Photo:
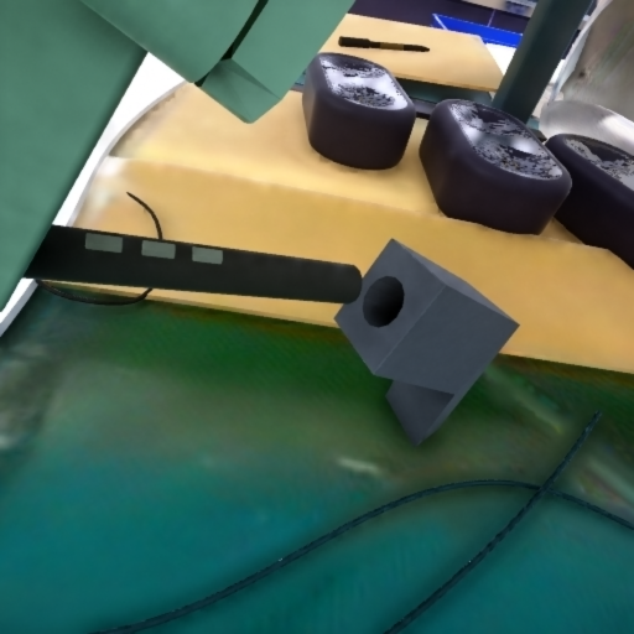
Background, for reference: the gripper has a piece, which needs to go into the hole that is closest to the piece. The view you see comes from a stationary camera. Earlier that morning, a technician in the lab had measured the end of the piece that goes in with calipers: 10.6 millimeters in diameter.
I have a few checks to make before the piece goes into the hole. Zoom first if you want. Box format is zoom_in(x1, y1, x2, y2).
zoom_in(230, 170, 490, 430)
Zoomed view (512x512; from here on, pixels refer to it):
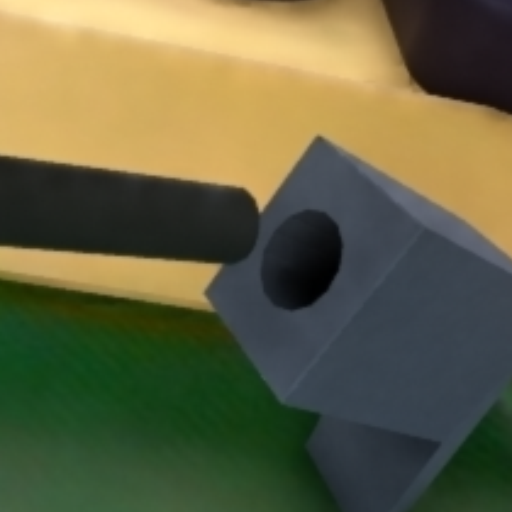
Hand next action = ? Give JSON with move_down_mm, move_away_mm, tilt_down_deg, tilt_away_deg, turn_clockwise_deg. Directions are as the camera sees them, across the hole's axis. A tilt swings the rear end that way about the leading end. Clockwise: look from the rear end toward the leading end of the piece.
{"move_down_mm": 1.1, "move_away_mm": 1.2, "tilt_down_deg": -14, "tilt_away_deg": -8, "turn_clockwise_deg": 0}
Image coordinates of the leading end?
(242, 226)
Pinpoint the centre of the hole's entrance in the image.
(299, 259)
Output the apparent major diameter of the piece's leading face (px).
78 px
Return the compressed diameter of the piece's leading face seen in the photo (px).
41 px
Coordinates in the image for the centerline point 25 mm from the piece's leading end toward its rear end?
(66, 207)
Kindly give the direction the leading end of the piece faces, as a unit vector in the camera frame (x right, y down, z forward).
[0.89, 0.05, 0.46]
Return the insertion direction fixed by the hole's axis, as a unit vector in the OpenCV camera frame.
[0.75, 0.25, 0.62]
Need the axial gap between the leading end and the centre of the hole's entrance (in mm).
13.9 mm
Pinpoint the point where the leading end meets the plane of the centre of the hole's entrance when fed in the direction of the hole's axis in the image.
(308, 255)
